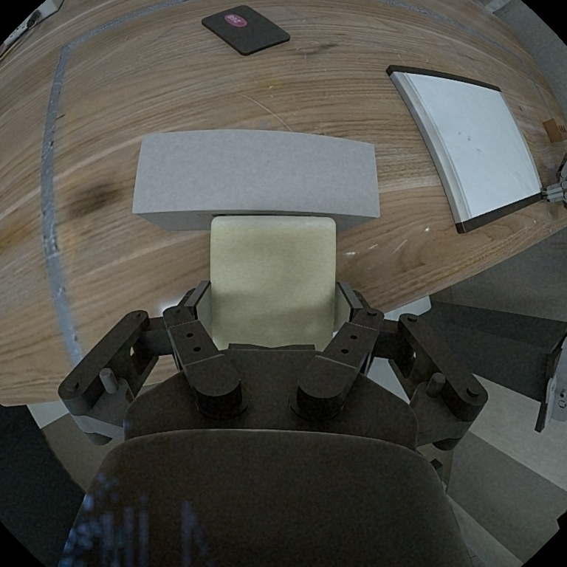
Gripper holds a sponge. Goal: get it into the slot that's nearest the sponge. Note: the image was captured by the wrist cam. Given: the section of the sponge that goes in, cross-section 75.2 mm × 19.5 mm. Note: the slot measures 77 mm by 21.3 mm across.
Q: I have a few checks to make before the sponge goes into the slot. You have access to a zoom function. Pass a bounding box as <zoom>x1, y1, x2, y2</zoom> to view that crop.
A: <zoom>140, 110, 400, 370</zoom>
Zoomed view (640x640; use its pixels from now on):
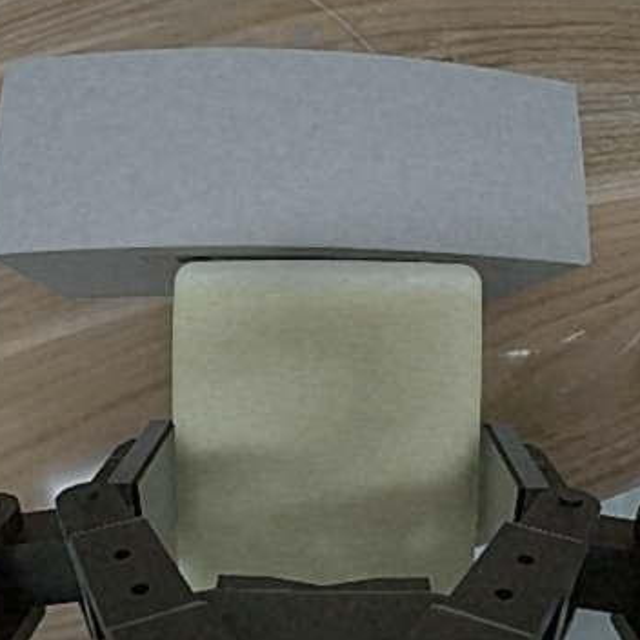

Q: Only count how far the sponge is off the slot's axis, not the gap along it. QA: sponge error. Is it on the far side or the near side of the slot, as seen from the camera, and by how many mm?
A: Near side, 8 mm

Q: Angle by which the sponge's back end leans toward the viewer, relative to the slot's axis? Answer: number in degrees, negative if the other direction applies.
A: -1.2

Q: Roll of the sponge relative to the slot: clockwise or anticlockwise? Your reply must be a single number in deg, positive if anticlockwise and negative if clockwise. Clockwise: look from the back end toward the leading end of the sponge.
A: +7.0

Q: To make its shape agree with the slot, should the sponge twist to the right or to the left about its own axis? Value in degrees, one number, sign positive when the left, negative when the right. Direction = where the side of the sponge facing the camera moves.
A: -7.0
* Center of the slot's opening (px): [331, 266]
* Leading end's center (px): [334, 263]
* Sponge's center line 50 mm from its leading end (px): [331, 470]
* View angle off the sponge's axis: 78.7°
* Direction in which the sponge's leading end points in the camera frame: [0.01, -1.00, -0.06]
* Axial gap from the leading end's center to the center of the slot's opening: 0.001 m
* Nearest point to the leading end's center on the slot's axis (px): [331, 270]
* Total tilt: 1.3°
